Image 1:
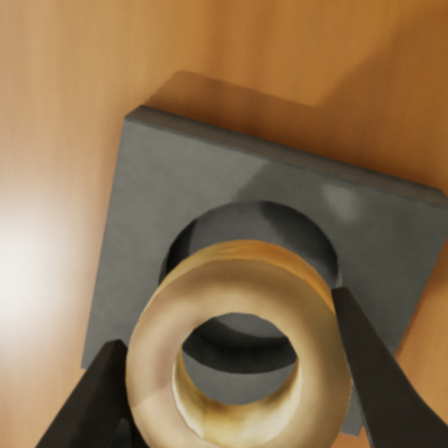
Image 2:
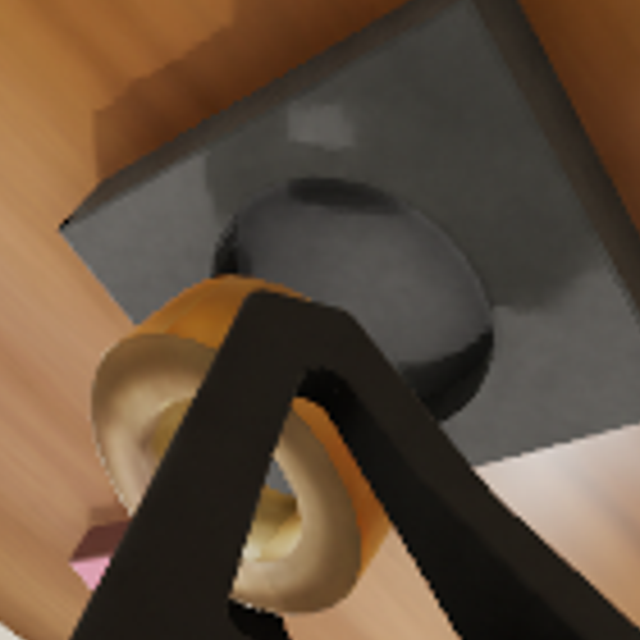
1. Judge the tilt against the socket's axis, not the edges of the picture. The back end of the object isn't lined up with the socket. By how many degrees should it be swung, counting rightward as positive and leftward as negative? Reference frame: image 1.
+4°

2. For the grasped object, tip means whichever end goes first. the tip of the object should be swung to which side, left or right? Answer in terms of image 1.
left

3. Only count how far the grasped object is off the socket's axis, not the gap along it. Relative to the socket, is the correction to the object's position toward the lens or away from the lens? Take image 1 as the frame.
Away from the lens

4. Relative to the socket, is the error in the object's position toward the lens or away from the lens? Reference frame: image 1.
Toward the lens

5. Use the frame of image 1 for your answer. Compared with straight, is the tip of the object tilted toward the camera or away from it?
The tip is tilted 11° away from the camera.
